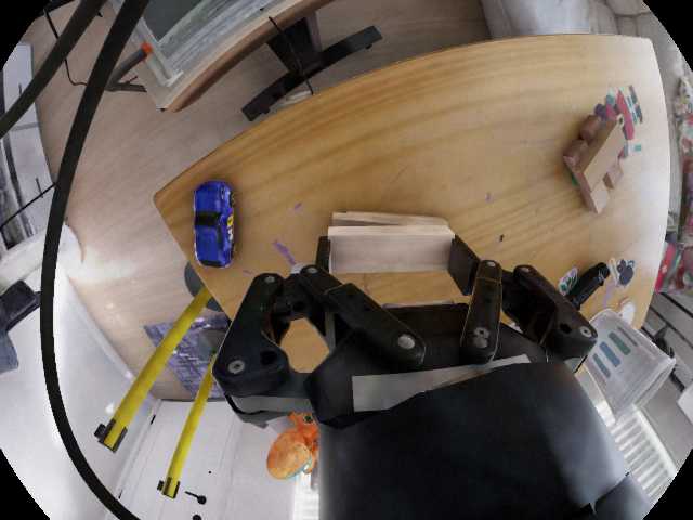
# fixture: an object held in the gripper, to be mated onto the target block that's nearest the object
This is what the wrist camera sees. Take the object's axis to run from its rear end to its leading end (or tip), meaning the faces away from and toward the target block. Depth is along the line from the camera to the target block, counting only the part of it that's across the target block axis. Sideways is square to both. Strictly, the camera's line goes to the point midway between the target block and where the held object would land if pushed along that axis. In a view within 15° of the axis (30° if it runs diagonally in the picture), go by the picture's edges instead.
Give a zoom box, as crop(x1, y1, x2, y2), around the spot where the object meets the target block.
crop(250, 110, 480, 340)
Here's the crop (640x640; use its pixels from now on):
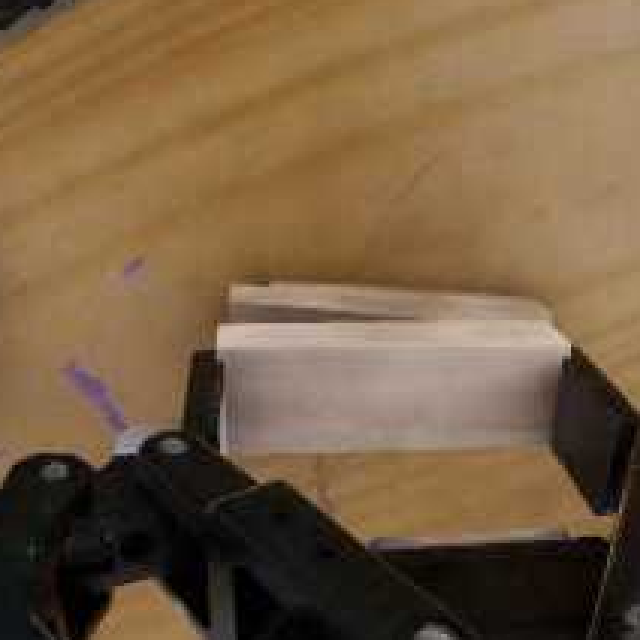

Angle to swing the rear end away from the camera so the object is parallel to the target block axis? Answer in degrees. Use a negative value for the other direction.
-2

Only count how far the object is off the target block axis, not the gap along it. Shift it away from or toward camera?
Away

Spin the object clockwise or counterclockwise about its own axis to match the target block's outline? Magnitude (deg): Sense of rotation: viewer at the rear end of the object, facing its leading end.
clockwise, 6°

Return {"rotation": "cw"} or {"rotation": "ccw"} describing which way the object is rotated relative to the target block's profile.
{"rotation": "ccw"}

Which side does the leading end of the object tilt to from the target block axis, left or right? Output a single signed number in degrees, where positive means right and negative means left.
0

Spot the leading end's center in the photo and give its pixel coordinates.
(386, 372)

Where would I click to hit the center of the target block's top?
(382, 363)

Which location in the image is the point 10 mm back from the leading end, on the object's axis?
(394, 391)

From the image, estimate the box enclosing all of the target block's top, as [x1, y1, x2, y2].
[220, 298, 539, 422]

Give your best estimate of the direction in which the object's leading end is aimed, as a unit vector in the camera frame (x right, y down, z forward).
[-0.03, -0.46, 0.89]

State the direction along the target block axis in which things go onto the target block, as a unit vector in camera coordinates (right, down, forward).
[-0.02, -0.44, 0.90]

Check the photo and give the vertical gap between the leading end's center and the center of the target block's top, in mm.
10.0 mm

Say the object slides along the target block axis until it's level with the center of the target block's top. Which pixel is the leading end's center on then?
(379, 355)

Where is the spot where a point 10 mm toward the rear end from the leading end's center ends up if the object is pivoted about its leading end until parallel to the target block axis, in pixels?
(393, 390)
